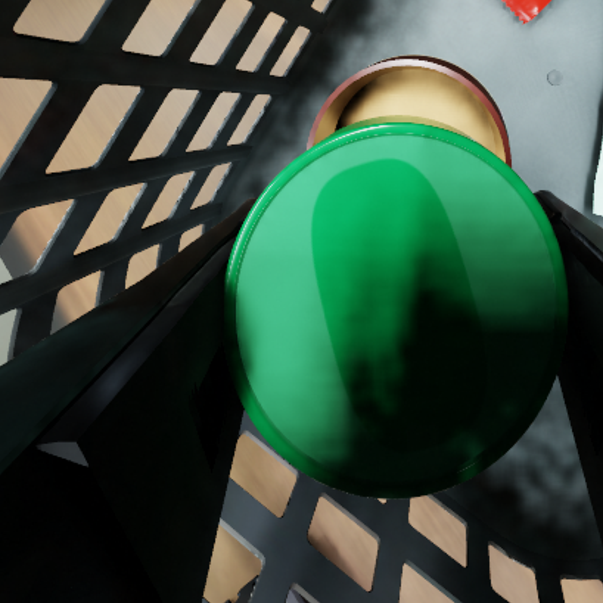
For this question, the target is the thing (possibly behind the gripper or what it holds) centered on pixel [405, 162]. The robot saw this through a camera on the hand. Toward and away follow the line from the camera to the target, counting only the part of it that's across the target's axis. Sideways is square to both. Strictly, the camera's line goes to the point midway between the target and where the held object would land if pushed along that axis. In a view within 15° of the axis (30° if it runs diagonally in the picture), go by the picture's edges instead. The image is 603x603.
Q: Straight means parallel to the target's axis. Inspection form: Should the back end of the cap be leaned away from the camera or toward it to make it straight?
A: The back end should be leaned 3° away from the camera.

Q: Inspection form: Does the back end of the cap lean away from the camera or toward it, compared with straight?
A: The back end leans 3° toward the camera.

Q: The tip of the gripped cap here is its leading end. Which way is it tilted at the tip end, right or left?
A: left

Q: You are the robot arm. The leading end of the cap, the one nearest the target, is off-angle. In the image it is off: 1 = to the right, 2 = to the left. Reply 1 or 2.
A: 2

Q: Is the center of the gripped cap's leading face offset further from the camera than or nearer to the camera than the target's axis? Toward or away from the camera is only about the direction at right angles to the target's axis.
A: Further

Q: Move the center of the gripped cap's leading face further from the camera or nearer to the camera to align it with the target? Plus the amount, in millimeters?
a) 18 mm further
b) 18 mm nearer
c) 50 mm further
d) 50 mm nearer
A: b
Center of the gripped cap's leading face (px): (398, 253)
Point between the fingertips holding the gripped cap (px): (398, 215)
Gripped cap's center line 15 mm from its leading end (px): (397, 285)

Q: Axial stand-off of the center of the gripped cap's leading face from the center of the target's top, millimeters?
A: Unclear when looking along the axis: probably 7 to 19 mm. A look from the side would settle it.
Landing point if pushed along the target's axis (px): (403, 234)
